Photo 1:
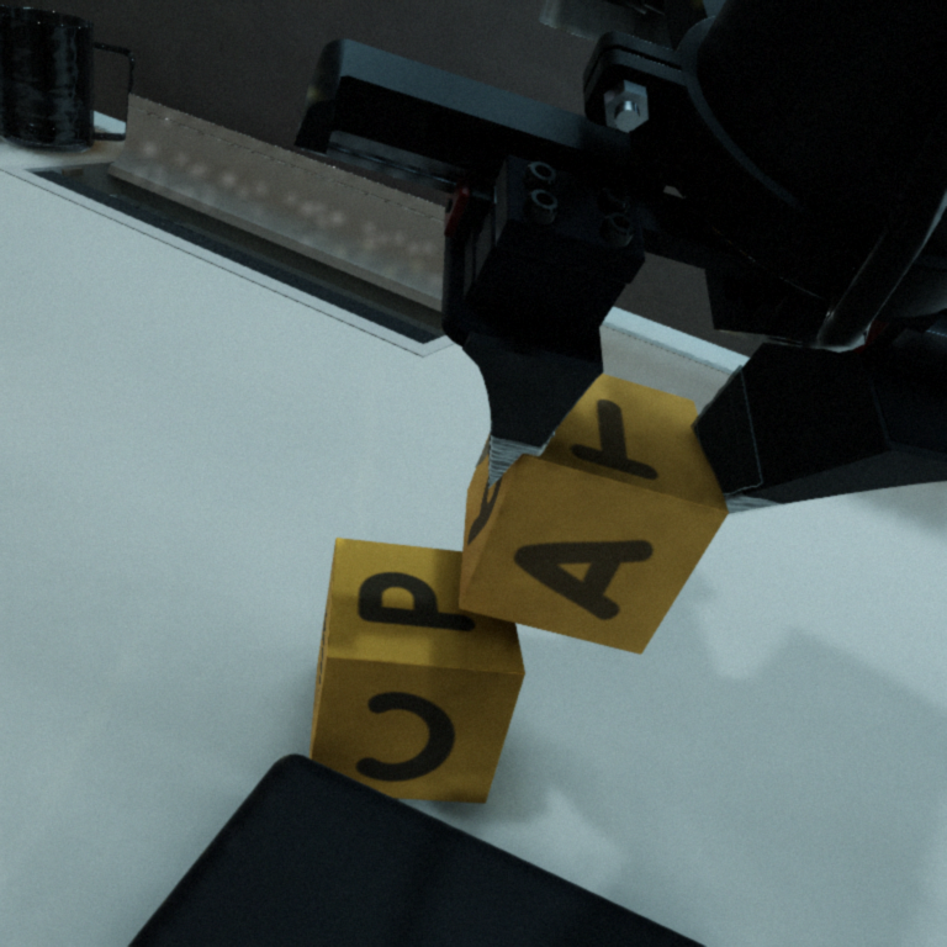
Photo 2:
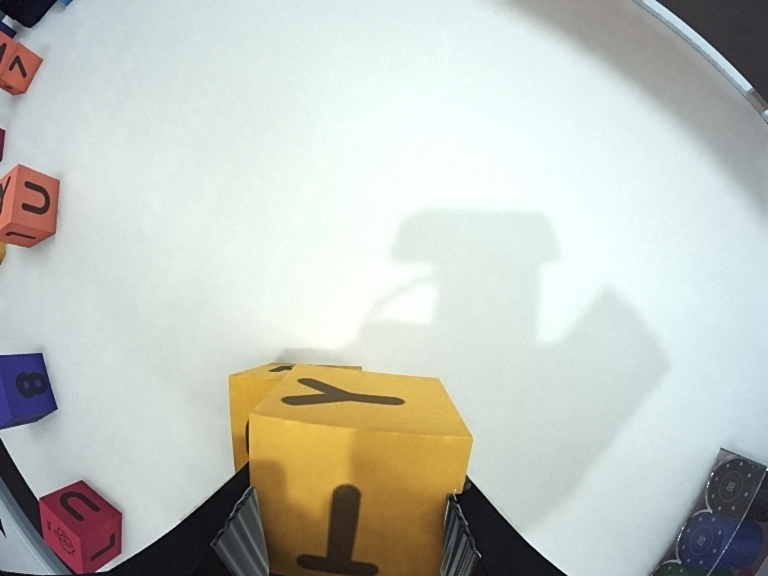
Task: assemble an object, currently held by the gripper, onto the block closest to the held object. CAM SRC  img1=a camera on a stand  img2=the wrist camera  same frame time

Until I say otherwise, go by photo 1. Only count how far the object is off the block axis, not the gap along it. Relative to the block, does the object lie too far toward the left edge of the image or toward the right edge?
It lies too far toward the right edge.
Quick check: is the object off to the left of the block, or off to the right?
It's off to the right.
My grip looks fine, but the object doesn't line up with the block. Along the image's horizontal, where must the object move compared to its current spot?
To the left of it.
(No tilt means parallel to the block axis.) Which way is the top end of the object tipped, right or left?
It's tipped right.
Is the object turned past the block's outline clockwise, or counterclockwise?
clockwise
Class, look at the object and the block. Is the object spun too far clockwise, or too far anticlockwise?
clockwise
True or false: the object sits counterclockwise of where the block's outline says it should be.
False.
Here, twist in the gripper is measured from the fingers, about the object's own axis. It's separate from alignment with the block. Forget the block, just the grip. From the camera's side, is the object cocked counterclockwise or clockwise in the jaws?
clockwise
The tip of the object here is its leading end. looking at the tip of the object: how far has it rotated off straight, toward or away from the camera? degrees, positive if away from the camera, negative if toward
+5°
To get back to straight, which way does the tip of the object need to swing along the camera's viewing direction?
Toward the camera
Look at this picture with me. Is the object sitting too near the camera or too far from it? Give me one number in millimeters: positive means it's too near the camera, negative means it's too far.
-15.2 mm
